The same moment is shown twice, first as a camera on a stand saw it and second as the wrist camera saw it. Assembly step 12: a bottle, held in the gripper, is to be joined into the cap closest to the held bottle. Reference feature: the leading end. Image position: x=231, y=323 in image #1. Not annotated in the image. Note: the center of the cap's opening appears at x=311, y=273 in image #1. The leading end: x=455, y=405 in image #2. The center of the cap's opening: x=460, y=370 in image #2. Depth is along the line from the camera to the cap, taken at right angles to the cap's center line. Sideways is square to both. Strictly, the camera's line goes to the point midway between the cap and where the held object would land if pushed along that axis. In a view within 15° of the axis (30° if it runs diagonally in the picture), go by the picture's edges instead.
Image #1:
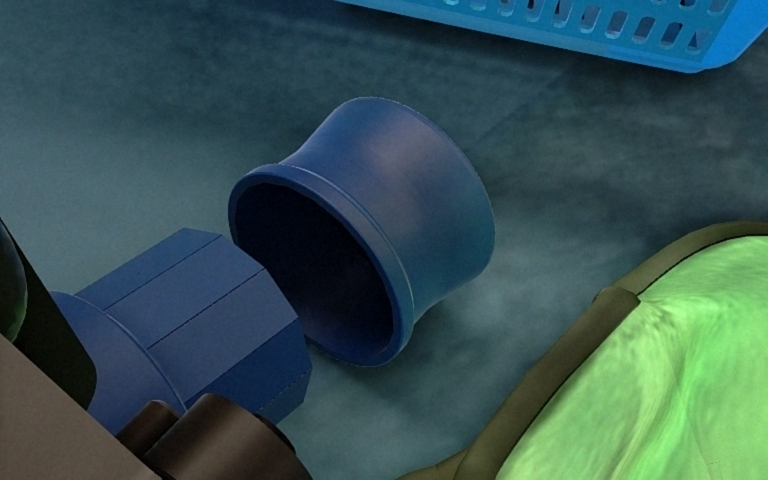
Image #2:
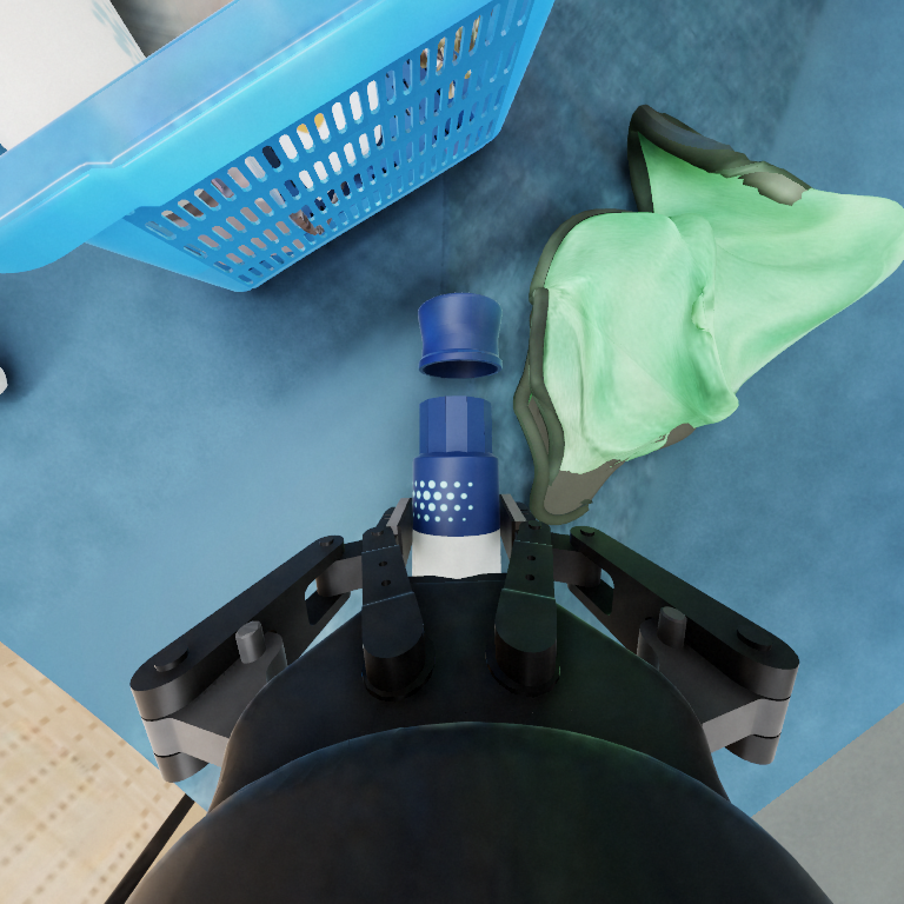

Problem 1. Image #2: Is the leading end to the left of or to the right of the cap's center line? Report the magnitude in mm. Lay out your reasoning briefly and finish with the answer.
Leading end at x=455, y=405, cap at x=460, y=370
Gap along the axis ≈ 20.0 mm
Pushed straight in, it lands at x=454, y=370
Its miss has a component of 5.2 px left
Scale that way ≈ 1.73 px/mm
Offset = 5.2 / 1.73 = 3.0 mm
Final answer: 3.0 mm left

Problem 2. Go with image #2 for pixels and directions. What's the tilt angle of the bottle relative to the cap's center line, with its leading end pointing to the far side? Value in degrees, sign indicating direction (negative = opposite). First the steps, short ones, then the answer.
If it were straight, the bottle would be seen about 84° from end-on
It's seen about 76° from end-on
Its tail end leans 84 - 76 = 8° to the near side, so its leading end points to the far side
Final answer: 8
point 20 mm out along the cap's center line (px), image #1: x=242, y=332
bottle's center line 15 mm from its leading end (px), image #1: x=174, y=363
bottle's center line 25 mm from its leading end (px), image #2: x=455, y=448
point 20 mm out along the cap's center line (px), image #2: x=460, y=405
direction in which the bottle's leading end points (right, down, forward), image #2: [-0.01, -1.00, 0.07]
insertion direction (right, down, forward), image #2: [-0.01, -1.00, -0.07]
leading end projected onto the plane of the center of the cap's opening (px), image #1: x=300, y=265

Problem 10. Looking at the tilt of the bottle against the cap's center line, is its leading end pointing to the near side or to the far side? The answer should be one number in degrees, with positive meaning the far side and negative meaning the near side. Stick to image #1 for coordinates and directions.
8

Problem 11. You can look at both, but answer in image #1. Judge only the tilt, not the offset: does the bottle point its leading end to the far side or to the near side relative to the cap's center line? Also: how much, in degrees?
8° to the far side

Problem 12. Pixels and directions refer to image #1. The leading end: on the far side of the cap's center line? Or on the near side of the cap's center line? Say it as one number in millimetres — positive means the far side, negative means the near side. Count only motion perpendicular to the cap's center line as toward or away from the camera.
1.3
